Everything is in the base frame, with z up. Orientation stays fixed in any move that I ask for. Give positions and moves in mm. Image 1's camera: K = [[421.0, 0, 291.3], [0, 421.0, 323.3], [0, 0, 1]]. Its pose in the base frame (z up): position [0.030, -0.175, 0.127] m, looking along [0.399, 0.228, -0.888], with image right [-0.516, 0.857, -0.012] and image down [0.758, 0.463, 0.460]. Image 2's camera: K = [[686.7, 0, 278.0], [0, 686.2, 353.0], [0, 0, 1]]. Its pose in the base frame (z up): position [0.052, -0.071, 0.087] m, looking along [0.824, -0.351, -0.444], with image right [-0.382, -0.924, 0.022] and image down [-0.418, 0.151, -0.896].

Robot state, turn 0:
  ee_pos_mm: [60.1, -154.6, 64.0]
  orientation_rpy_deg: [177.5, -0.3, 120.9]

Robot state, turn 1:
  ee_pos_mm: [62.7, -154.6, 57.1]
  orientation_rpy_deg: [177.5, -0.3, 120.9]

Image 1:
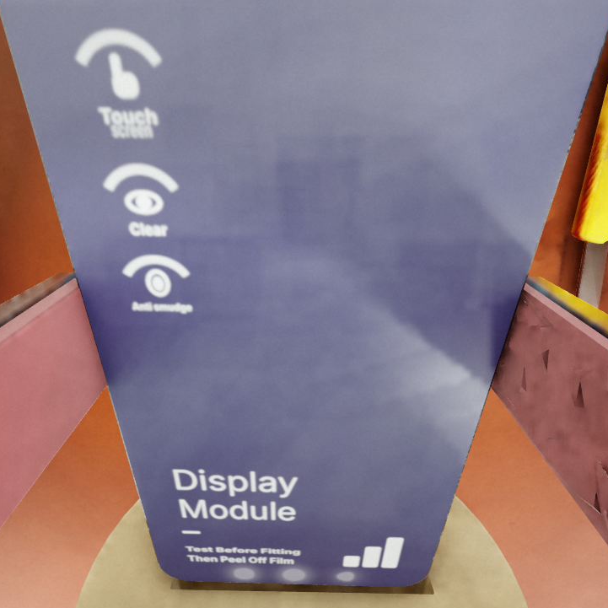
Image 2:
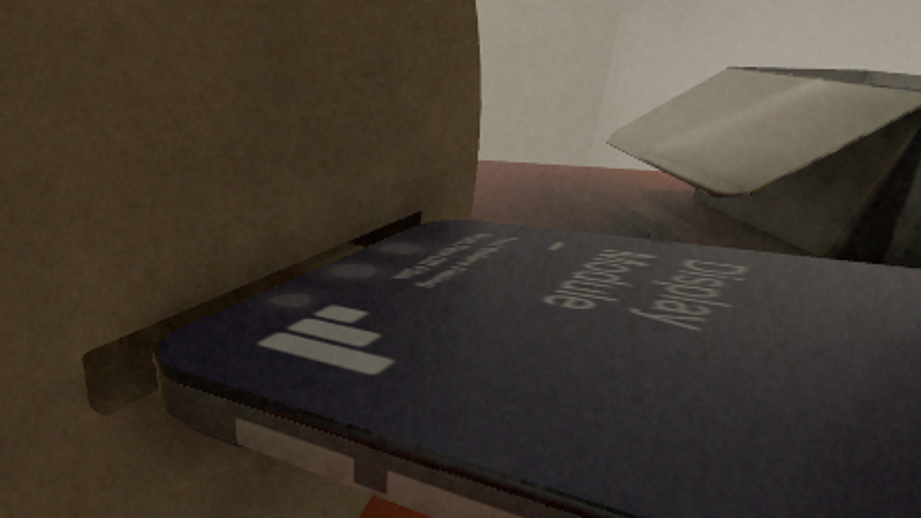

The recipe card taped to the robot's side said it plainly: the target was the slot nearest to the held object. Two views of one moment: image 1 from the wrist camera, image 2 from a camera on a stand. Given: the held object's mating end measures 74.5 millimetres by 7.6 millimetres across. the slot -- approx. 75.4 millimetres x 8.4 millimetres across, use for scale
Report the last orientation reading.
[177.5, -0.3, 120.9]
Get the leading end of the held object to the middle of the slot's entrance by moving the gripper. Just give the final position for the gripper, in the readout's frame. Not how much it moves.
[63.2, -151.3, 57.2]
